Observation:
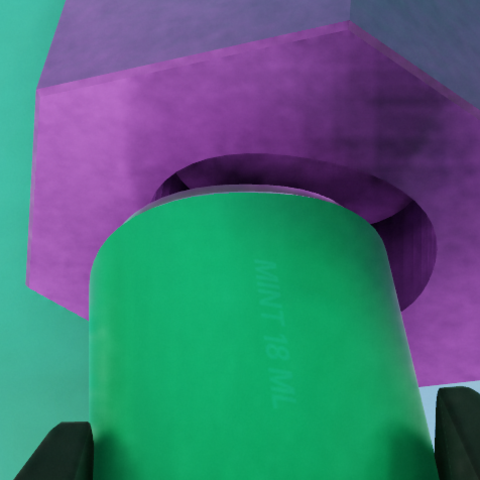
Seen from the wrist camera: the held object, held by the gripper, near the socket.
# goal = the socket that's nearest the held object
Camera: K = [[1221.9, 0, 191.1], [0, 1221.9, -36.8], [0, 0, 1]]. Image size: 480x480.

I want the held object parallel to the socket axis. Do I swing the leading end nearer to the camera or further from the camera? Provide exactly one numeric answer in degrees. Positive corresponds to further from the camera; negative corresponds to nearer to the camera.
-1

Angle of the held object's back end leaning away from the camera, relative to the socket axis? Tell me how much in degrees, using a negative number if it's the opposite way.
-1

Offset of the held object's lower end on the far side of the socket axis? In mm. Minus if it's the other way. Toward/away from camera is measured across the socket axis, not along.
-2.8

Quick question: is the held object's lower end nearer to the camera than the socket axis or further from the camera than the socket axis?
Nearer

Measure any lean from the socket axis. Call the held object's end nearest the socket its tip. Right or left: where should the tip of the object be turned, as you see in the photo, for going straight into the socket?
right

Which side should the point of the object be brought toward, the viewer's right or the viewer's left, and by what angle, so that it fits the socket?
The viewer's right, 11°
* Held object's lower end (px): (234, 250)
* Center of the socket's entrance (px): (288, 247)
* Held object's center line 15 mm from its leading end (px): (248, 375)
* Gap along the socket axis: 3.5 mm
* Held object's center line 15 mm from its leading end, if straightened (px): (217, 375)
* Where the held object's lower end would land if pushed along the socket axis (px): (237, 224)
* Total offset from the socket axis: 6.3 mm
